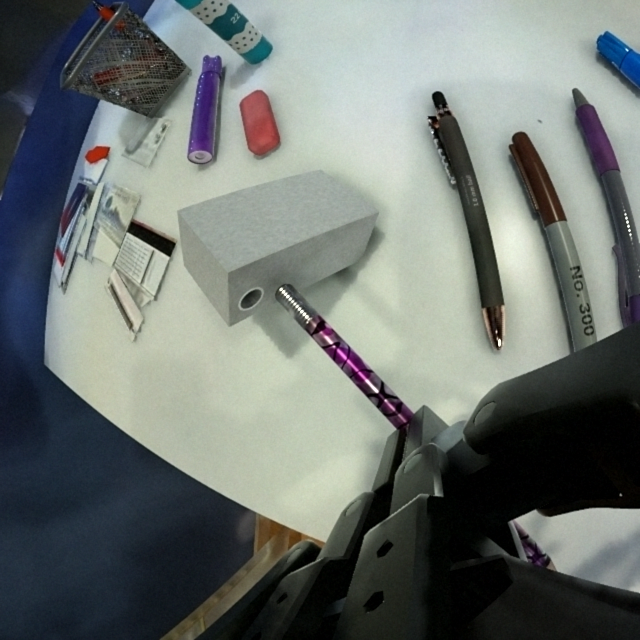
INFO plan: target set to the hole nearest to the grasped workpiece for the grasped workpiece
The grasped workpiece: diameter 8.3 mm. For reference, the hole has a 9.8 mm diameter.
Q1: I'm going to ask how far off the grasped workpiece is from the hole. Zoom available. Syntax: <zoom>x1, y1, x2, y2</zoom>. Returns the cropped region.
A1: <zoom>220, 240, 330, 350</zoom>
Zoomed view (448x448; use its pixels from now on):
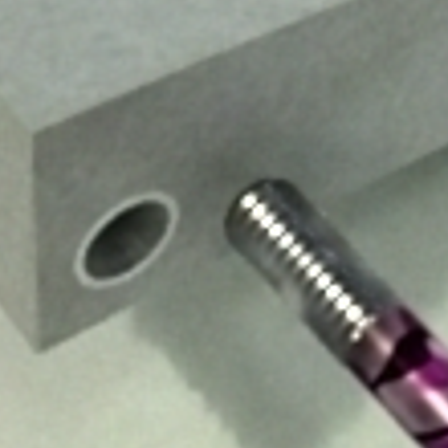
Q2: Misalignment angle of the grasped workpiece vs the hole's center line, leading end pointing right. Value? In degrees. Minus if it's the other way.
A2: +0.2
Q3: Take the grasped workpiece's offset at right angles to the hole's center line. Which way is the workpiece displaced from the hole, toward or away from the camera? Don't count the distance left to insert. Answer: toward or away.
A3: away
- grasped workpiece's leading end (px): [253, 205]
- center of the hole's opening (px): [127, 240]
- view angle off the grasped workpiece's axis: 61.1 deg
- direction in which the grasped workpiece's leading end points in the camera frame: [-0.64, -0.68, 0.35]
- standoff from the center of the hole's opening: 4 mm
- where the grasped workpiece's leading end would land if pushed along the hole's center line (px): [229, 180]
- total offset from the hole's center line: 12 mm
